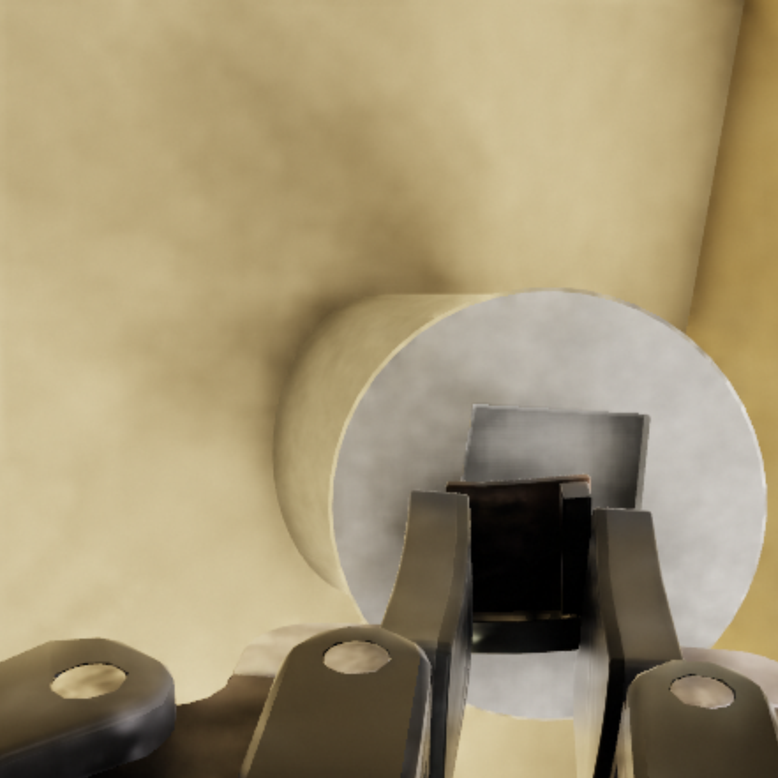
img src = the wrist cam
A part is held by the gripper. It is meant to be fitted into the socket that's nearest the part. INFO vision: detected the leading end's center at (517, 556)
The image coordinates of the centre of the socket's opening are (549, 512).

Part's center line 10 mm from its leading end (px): (518, 591)
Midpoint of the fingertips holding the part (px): (524, 582)
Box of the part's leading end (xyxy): [441, 473, 589, 636]
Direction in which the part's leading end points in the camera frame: [-0.05, -0.40, 0.92]
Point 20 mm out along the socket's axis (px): (555, 540)
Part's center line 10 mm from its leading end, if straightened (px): (518, 573)
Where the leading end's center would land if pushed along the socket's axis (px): (517, 550)
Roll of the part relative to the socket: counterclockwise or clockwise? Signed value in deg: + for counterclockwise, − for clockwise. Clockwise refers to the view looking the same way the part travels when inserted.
6.2
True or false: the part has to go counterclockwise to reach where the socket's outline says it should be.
False.
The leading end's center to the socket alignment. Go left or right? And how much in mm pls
Right, 4.0 mm
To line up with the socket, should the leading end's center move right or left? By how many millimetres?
Right, 4.0 mm
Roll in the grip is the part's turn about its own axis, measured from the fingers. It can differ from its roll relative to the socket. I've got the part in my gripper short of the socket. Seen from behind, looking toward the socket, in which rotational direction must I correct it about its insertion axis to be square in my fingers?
Clockwise
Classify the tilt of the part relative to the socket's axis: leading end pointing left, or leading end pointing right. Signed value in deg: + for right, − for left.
-0.4
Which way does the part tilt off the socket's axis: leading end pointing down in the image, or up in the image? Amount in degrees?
Up, 12.4°
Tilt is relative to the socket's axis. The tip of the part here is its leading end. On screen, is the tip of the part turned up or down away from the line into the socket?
up
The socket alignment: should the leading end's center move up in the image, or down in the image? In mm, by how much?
Up, 4.7 mm
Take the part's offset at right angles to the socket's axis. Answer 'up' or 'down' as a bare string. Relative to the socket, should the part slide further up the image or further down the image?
up
